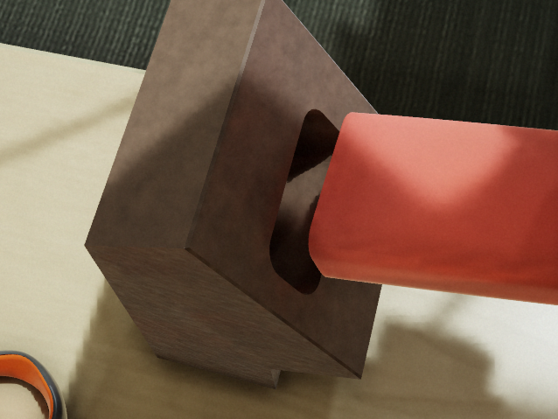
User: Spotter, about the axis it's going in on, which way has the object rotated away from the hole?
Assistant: Clockwise
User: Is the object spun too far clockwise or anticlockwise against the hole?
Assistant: clockwise
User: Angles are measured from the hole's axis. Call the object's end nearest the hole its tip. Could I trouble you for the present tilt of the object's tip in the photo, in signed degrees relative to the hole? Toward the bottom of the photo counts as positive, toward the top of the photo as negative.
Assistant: -6°
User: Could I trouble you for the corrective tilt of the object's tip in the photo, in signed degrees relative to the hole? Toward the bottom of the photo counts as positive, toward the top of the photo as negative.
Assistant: +6°
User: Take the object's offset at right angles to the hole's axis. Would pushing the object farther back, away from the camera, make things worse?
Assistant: No
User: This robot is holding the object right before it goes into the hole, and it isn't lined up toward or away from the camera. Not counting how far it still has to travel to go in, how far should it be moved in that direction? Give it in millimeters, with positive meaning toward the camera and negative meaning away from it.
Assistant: -5 mm
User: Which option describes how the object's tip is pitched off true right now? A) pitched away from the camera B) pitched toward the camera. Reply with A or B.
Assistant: B
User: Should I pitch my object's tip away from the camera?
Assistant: Yes.
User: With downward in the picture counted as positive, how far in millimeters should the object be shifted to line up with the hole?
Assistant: +2 mm
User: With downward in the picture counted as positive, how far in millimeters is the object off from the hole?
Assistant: -2 mm
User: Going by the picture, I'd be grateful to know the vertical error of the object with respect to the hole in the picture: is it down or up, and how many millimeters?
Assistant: Up, 2 mm
